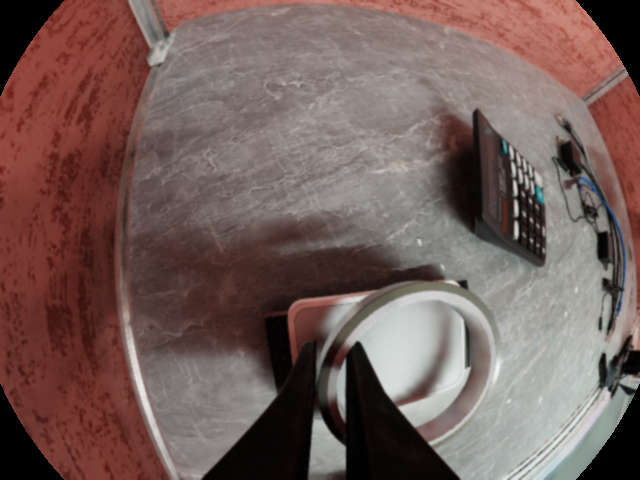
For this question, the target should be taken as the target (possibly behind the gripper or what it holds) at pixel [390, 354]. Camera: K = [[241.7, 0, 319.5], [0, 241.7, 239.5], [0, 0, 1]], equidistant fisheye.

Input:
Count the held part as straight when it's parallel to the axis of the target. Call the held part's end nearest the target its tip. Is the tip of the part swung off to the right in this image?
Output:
Yes.

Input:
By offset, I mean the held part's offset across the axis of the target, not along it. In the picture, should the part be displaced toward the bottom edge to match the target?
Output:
No

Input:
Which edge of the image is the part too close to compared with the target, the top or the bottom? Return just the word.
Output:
bottom

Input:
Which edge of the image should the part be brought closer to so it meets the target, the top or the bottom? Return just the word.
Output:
top

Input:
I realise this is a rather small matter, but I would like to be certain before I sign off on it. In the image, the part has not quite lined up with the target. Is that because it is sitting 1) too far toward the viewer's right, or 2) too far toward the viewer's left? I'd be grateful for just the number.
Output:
1

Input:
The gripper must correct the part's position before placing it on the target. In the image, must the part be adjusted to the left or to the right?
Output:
To the left

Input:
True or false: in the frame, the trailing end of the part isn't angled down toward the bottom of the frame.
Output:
False
